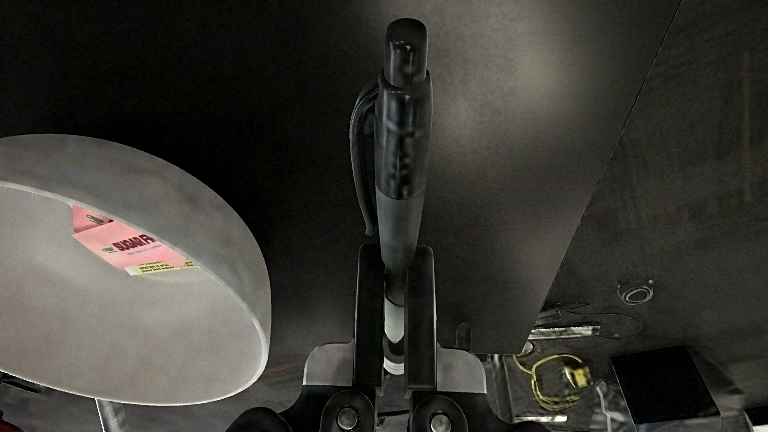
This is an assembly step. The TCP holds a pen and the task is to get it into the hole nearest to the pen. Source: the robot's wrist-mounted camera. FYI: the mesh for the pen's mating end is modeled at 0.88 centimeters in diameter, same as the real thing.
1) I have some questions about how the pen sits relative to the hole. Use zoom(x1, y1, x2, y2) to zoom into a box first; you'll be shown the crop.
zoom(340, 270, 440, 370)
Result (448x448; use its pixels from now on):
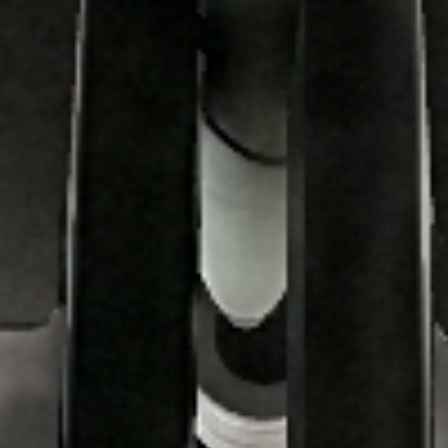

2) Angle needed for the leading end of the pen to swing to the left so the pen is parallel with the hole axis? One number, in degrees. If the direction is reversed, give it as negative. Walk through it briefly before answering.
Leading end at x=245, y=308
50 mm back along its center line: x=252, y=114
If it were straight, that would be at x=253, y=163
The difference has a component of 0.3 px to the left
At about 13.57 px/mm, that's 0.3 / 13.57 = 0.0 mm
Its rear end leans asin(0.0 / 50) = 0° that way
Final answer: 0

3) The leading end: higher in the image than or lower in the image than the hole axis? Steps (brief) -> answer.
Leading end at x=245, y=308, hole at x=263, y=333
Gap along the axis ≈ 24.5 mm
Pushed straight in, it lands at x=242, y=355
Its miss has a component of 22.1 px toward the bottom of the picture
Scale that way ≈ 9.44 px/mm
Offset = 22.1 / 9.44 = 2.3 mm
Final answer: lower

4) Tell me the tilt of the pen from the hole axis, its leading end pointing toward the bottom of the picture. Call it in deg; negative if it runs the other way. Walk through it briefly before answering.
Leading end at x=245, y=308
50 mm back along its center line: x=252, y=114
If it were straight, that would be at x=253, y=163
The difference has a component of 49.7 px toward the top of the picture
At about 13.28 px/mm, that's 49.7 / 13.28 = 3.7 mm
Its rear end leans asin(3.7 / 50) = 4° that way, so its leading end points toward the bottom of the picture
Final answer: 4

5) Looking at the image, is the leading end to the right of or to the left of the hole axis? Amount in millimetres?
left, 2.3 mm
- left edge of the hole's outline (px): x=213, y=333
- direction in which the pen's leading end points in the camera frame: [0.01, 0.54, 0.84]
